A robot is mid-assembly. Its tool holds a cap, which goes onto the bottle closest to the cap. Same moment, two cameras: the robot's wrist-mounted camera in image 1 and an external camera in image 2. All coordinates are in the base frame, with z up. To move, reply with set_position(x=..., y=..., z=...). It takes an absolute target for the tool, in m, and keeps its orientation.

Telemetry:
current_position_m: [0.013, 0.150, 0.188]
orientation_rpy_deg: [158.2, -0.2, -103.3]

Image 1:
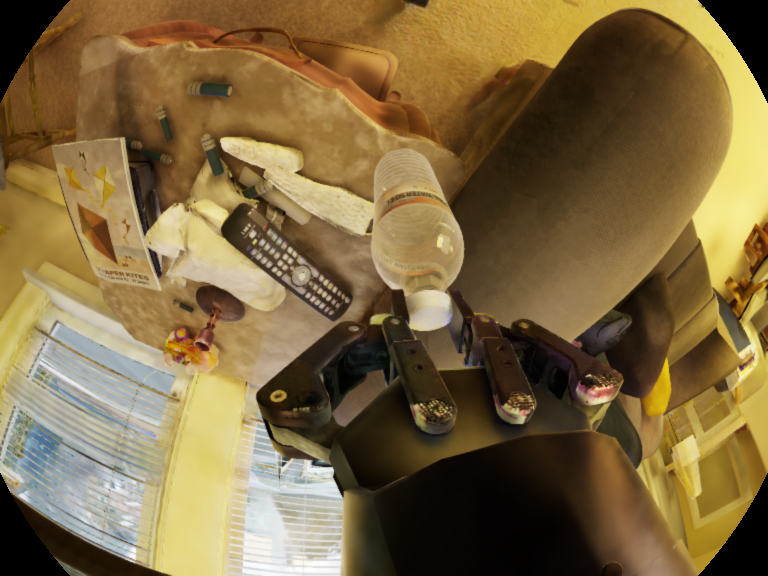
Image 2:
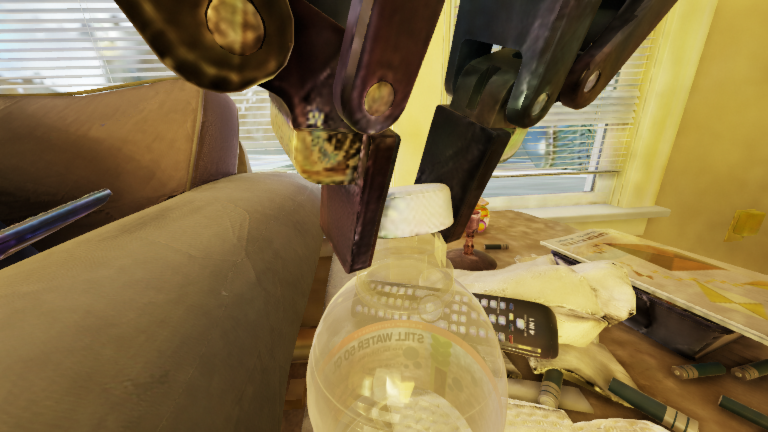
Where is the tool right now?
[0.013, 0.150, 0.188]
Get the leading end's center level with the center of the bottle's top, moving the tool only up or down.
set_position(x=0.013, y=0.150, z=0.184)
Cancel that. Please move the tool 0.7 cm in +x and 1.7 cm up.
set_position(x=0.020, y=0.150, z=0.205)
